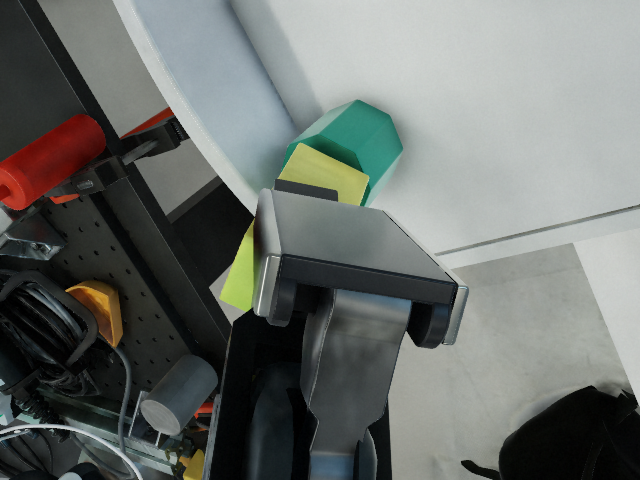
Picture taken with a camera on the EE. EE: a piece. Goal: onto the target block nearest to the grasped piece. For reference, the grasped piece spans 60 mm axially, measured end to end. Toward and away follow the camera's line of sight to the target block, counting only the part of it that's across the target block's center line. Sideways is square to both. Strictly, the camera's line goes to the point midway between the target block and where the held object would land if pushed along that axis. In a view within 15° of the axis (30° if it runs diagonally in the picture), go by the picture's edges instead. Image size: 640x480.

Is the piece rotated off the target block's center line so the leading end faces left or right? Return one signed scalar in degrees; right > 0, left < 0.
-10
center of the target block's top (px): (324, 183)
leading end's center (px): (320, 188)
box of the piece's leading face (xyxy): [274, 140, 370, 232]
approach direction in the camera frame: [0.42, -0.51, 0.75]
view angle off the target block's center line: 37°
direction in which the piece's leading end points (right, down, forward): [0.24, -0.57, 0.78]
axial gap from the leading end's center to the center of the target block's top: 4.4 mm
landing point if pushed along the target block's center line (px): (325, 183)
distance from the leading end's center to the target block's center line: 0.4 mm
